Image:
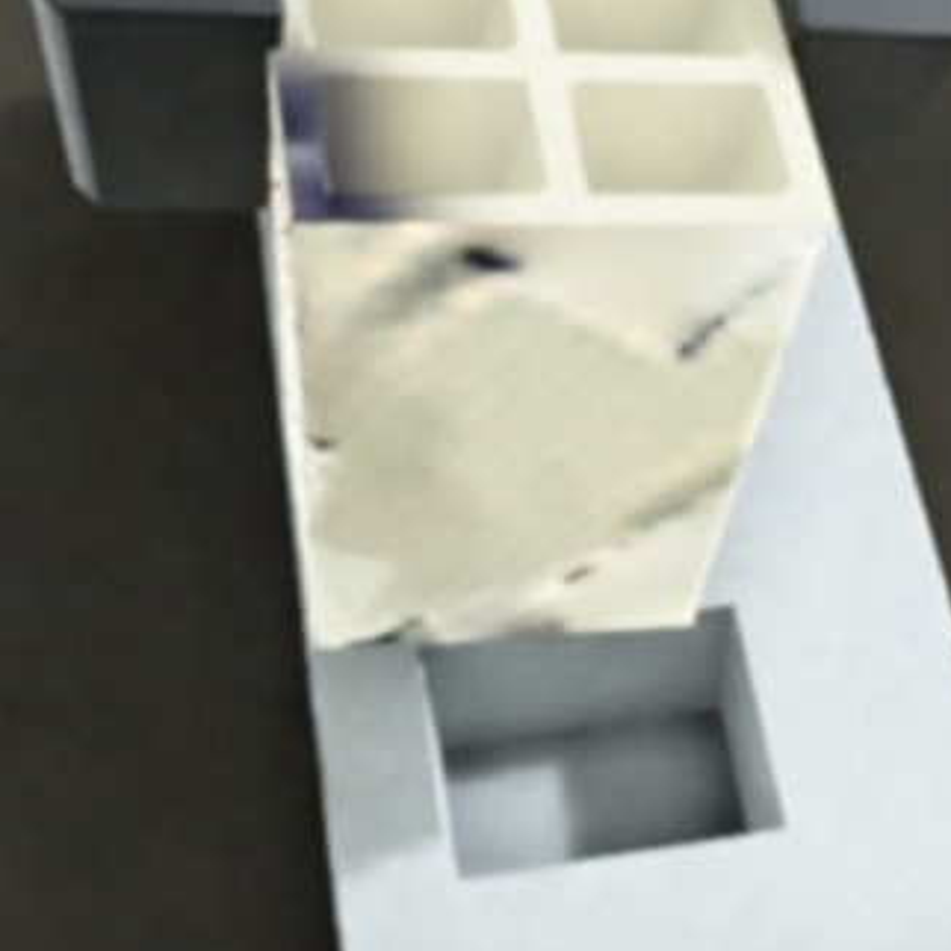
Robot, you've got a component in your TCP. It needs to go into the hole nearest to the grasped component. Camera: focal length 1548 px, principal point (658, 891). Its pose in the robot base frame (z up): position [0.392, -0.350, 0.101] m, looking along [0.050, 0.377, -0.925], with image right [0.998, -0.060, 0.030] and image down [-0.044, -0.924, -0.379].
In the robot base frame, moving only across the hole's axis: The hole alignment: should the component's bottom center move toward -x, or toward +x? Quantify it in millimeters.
5 mm +x
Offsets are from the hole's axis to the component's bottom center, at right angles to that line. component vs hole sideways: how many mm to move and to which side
5 mm, right
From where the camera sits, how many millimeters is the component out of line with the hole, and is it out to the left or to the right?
5 mm, to the left
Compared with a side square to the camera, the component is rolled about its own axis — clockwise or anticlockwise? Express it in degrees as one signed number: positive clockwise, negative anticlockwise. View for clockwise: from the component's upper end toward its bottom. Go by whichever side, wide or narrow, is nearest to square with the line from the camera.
-13.6
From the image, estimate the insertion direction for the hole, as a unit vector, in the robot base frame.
[0.00, 0.00, -1.00]
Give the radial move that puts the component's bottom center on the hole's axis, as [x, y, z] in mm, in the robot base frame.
[4.8, -4.8, 0.0]
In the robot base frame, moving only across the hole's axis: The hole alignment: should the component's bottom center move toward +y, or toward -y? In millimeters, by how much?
5 mm -y
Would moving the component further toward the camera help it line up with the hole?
Yes
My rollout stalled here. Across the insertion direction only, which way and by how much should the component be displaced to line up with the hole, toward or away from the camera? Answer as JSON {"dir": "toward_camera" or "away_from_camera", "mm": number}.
{"dir": "toward_camera", "mm": 5}
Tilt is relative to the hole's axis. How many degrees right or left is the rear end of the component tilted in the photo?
8.3° right.
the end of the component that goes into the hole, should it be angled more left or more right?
right
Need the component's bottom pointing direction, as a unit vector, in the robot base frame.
[-0.14, -0.01, -0.99]
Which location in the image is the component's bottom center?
(488, 511)
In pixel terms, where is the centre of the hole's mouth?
(598, 736)
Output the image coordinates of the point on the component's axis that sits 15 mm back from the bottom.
(517, 271)
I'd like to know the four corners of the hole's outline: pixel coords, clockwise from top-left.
(416, 648), (735, 603), (787, 829), (449, 881)
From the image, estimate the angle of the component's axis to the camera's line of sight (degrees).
36.9
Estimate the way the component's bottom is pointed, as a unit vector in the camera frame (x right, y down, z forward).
[-0.17, 0.39, 0.91]
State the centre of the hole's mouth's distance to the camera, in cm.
8.4 cm
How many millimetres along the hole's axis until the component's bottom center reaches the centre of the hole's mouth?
14 mm
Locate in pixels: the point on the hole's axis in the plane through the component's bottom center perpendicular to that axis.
(596, 594)
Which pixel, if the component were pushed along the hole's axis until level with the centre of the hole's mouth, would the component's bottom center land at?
(506, 663)
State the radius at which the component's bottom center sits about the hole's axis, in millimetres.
7
